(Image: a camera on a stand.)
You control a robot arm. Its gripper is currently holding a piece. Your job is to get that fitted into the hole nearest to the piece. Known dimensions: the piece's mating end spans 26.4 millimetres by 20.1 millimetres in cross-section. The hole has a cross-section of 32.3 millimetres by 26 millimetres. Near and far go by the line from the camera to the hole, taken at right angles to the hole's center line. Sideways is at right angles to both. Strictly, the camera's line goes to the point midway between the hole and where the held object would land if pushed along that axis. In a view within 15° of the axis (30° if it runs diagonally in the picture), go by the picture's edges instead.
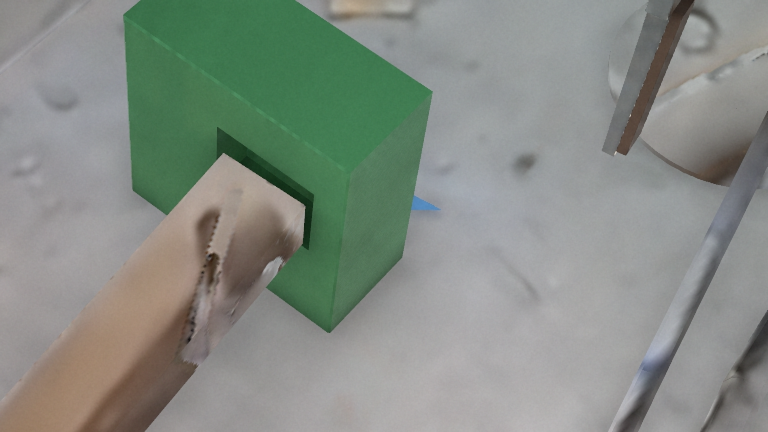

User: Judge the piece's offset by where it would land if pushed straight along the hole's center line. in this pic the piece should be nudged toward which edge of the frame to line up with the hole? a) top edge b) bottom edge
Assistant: a
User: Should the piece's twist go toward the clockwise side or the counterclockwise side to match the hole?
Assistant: counterclockwise
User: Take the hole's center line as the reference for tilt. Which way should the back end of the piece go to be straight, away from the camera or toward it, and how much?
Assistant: Toward the camera, 4 degrees.
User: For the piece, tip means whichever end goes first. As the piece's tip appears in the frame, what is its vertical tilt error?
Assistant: Tip tilted up
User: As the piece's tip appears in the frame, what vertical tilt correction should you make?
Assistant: Tip tilted down
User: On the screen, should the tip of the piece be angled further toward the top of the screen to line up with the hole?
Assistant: No
